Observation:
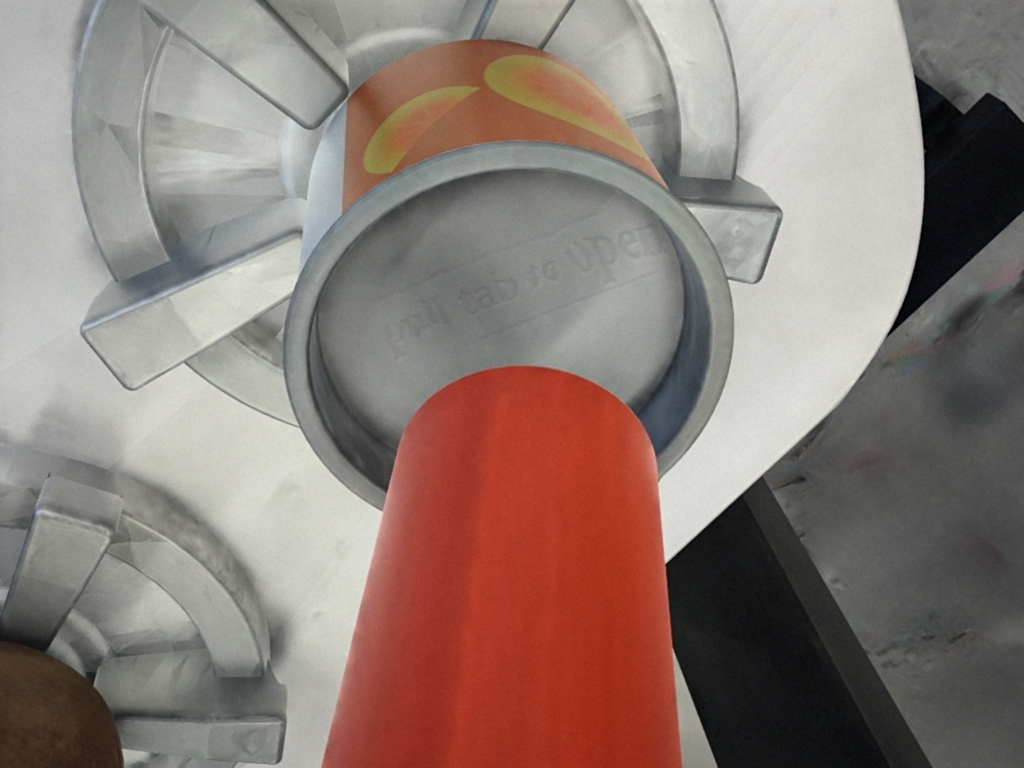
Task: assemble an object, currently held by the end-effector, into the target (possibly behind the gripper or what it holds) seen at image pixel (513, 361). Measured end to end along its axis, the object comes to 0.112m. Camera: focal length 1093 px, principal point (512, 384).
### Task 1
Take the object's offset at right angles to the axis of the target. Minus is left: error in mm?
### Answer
-1.9 mm

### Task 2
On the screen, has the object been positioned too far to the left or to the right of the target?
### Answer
It has been positioned too far to the left.

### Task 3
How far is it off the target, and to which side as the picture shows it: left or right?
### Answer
1.9 mm to the left

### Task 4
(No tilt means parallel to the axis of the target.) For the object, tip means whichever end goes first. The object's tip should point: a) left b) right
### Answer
a

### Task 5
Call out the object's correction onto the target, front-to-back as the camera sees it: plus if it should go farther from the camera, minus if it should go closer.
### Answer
-4.6 mm
